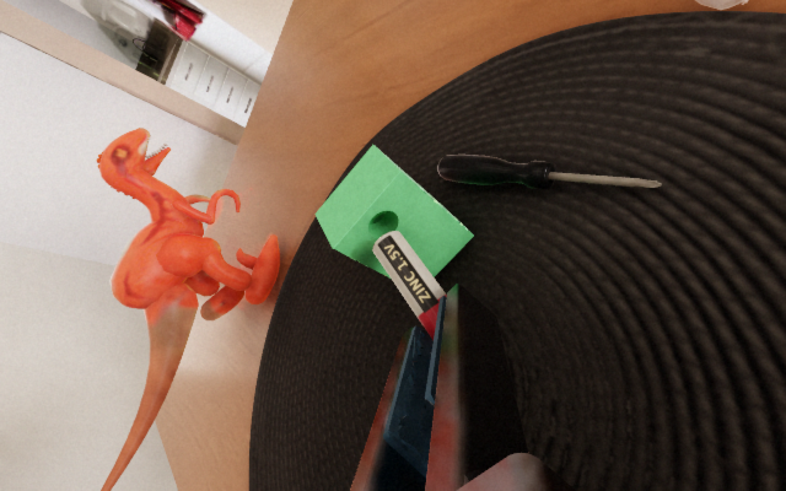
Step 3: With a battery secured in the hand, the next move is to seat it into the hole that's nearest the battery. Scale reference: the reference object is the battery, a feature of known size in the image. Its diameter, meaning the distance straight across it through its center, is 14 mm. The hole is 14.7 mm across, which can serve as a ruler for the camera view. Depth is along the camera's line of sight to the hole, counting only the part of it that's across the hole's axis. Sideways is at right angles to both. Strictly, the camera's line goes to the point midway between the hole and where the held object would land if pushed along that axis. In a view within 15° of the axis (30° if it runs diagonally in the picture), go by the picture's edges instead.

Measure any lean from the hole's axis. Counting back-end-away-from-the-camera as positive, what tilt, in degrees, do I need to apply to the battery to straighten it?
-19.2 degrees
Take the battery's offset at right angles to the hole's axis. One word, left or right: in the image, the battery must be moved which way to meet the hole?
right
